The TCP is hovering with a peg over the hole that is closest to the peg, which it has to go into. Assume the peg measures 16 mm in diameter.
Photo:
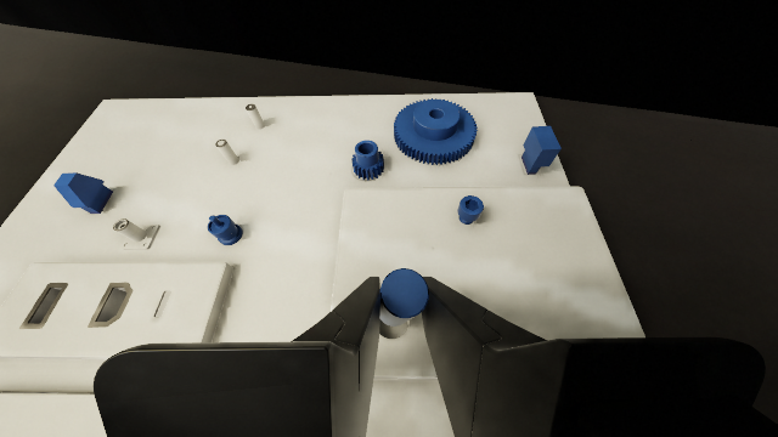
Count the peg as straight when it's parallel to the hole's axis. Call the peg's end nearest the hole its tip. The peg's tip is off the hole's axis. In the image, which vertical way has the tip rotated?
Up
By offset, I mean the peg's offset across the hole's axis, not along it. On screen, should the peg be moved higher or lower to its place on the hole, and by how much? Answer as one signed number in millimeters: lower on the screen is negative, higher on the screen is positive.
-4.4 mm
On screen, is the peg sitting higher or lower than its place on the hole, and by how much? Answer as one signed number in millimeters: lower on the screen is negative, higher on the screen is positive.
+4.4 mm
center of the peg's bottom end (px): [393, 308]
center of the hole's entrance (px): [391, 320]
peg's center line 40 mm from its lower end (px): [402, 296]
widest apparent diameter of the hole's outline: 36 px
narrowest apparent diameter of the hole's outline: 34 px
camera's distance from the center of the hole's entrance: 14.8 cm
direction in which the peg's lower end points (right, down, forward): [-0.06, 0.40, 0.91]
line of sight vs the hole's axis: 11 deg
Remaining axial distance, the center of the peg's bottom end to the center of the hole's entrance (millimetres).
Unclear from nearly end-on: probably 0 to 10 mm. A look from the side would settle it.
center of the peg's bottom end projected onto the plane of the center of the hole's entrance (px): [394, 311]
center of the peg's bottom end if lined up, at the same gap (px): [391, 318]
